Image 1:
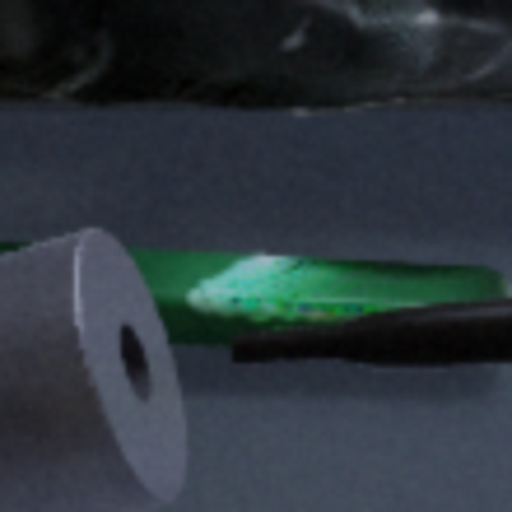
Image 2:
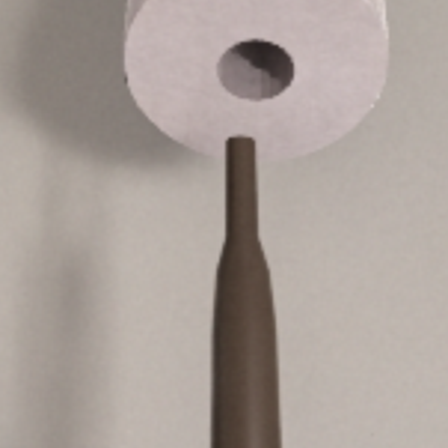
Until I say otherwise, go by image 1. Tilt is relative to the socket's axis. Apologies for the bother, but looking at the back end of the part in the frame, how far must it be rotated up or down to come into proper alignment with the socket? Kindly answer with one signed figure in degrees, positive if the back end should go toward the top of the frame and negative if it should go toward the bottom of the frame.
+12.5°

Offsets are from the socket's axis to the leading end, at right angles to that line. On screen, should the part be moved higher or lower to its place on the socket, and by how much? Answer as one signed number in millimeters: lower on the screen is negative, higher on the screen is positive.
+2 mm

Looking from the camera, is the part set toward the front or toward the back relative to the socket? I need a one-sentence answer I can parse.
It is set toward the front.

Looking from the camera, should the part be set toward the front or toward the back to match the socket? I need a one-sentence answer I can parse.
It should be set toward the back.

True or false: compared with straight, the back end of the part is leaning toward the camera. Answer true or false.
false
